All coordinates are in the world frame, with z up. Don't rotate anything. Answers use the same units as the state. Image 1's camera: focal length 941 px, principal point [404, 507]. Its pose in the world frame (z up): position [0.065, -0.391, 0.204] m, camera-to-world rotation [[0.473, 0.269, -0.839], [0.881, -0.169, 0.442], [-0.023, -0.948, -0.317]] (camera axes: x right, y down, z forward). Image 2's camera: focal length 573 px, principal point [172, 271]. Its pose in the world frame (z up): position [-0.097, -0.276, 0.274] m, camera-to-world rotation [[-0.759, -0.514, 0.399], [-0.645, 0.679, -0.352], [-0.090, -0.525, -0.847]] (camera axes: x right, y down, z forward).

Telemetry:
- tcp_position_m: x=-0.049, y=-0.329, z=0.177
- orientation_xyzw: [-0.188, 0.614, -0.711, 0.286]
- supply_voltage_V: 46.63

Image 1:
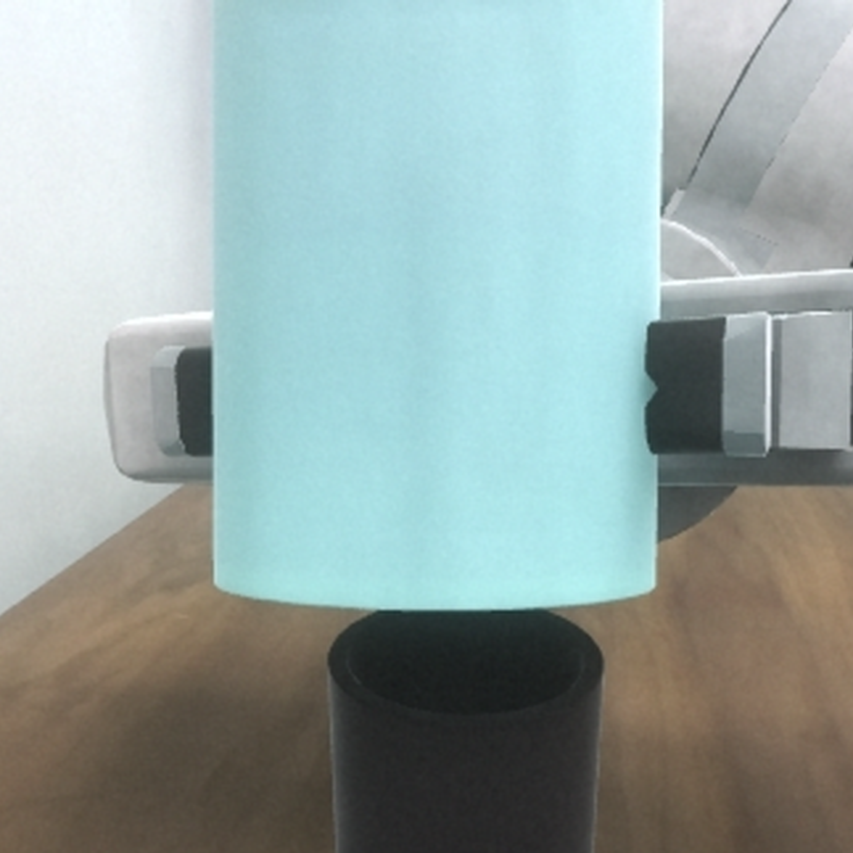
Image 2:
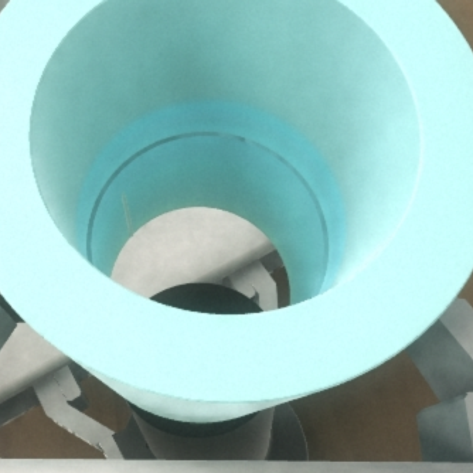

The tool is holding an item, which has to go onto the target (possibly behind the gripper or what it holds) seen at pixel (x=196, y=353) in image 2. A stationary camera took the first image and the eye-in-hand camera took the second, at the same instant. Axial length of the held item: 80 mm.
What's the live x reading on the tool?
-0.049
